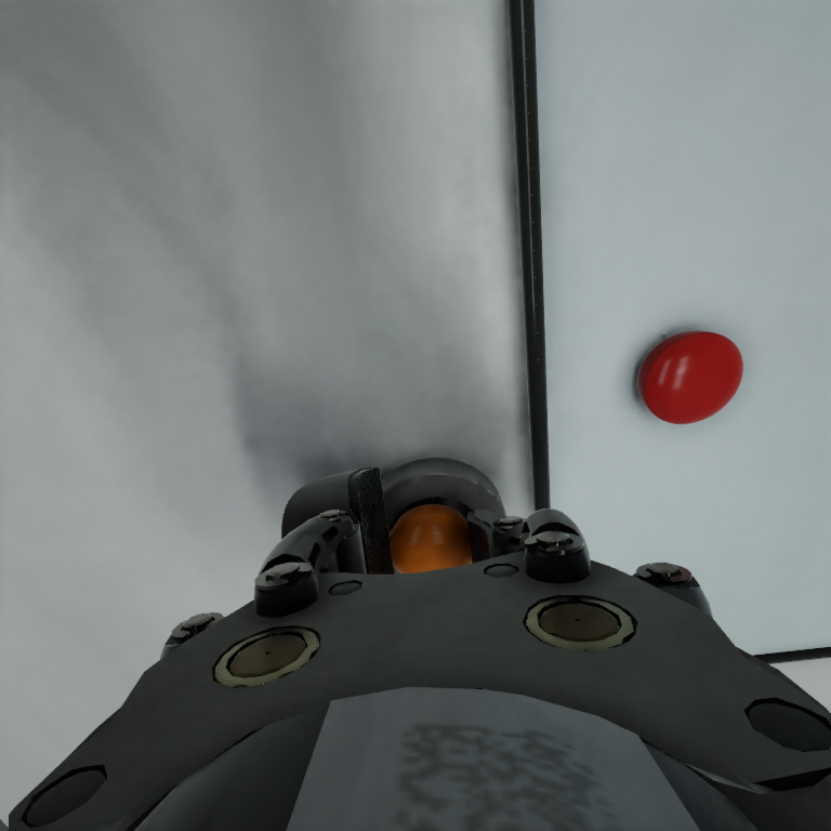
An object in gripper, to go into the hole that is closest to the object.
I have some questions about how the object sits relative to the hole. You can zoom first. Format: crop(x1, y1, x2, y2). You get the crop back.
crop(300, 450, 500, 650)
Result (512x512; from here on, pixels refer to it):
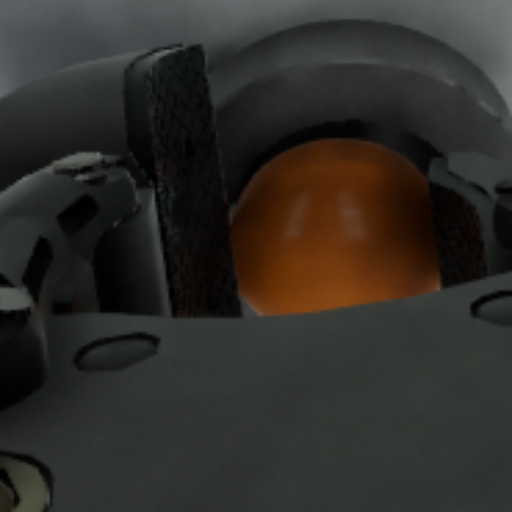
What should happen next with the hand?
Shift the object 1.7 mm right and 1.6 mm away from the camera. Then guide it straight in.
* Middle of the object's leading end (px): (337, 223)
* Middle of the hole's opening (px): (349, 219)
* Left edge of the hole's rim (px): (230, 228)
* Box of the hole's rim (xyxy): [230, 120, 467, 311]
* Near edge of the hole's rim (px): (341, 120)
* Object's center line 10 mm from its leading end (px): (341, 272)
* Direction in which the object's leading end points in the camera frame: [-0.02, -0.39, 0.92]
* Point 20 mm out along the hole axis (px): (358, 324)
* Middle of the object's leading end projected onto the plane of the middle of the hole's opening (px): (336, 211)
